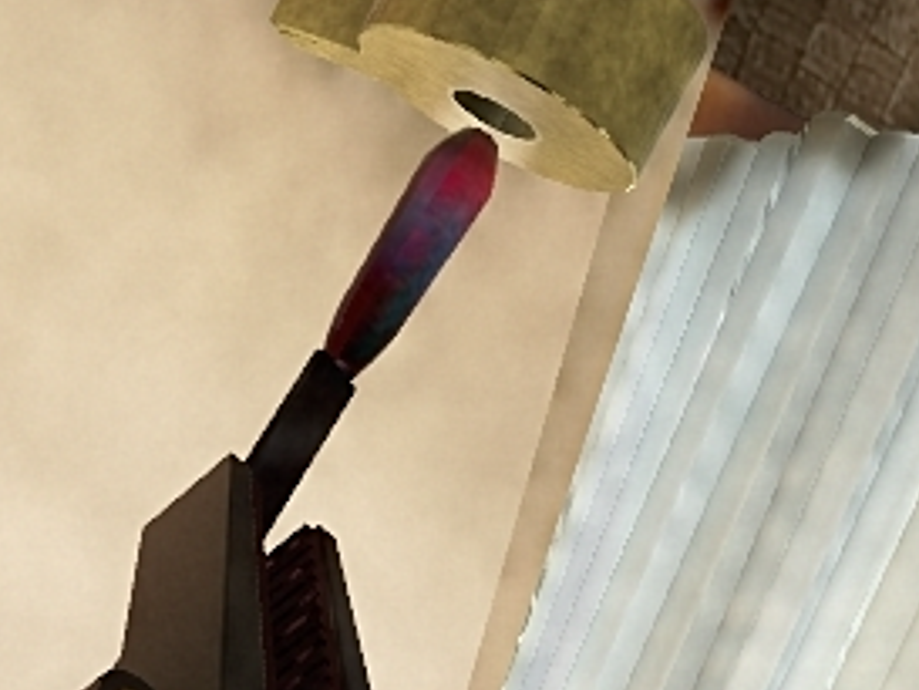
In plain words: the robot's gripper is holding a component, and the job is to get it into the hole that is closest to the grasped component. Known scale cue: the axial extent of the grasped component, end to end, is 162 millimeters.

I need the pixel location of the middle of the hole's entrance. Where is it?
(494, 115)
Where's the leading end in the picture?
(477, 143)
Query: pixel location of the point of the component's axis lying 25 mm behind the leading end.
(423, 230)
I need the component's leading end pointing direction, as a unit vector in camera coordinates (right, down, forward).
[0.48, -0.81, 0.34]
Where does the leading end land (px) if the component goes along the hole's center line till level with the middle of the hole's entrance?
(493, 114)
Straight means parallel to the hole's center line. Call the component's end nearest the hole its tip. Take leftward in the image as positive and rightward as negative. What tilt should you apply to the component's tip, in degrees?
3°
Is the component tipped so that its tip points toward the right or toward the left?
Its tip points toward the right.
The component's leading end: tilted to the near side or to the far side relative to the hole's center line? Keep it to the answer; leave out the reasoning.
far side
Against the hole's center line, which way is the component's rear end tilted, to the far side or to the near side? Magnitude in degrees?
23 deg to the near side
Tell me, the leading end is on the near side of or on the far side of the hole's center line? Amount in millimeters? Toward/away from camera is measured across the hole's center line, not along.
Hard to tell from this view: probably between 5.0 mm to the near side and 7.0 mm to the far side. I'd look again from closer, or from another side.
